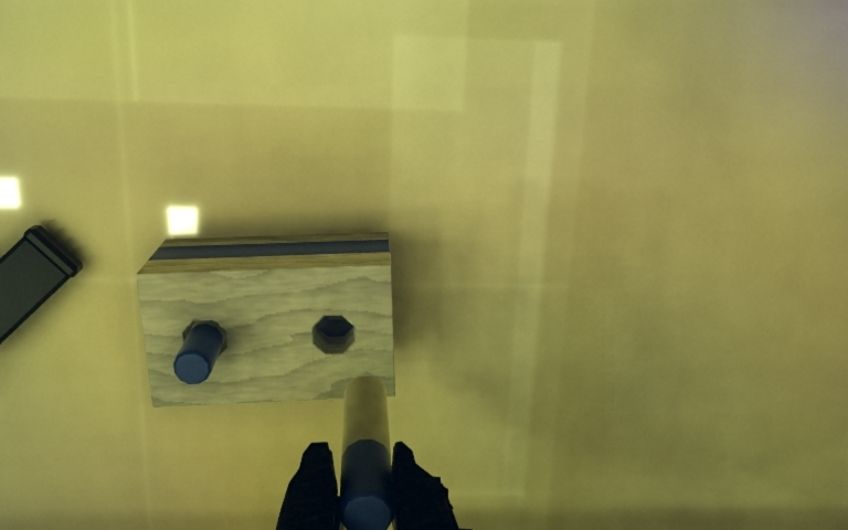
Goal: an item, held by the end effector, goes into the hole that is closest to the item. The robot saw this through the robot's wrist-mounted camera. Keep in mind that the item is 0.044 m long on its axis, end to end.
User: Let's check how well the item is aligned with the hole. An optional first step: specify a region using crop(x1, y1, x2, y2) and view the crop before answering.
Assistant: crop(220, 240, 510, 530)
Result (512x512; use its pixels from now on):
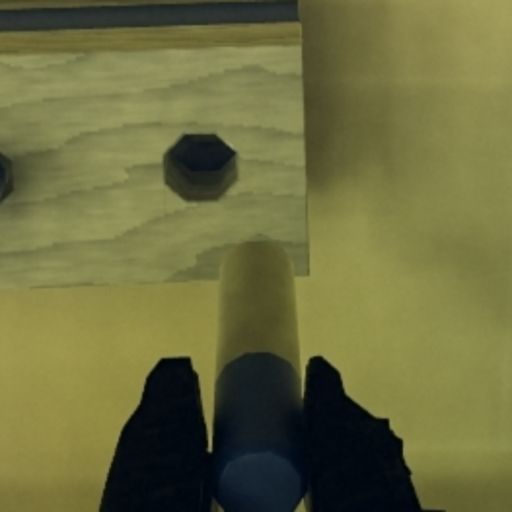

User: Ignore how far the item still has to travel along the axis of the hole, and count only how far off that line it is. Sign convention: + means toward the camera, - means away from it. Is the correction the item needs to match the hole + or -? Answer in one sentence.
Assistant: The correction is -.

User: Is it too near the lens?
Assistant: Yes

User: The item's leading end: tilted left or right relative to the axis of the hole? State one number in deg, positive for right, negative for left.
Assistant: 0
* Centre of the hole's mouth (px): (201, 168)
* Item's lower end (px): (257, 273)
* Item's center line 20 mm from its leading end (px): (258, 356)
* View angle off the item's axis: 26°
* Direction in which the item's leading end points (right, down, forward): [-0.07, -0.29, 0.95]
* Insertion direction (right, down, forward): [-0.07, -0.30, 0.95]
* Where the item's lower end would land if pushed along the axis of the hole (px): (257, 153)
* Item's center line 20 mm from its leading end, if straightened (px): (256, 359)
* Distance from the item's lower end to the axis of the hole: 8.3 mm
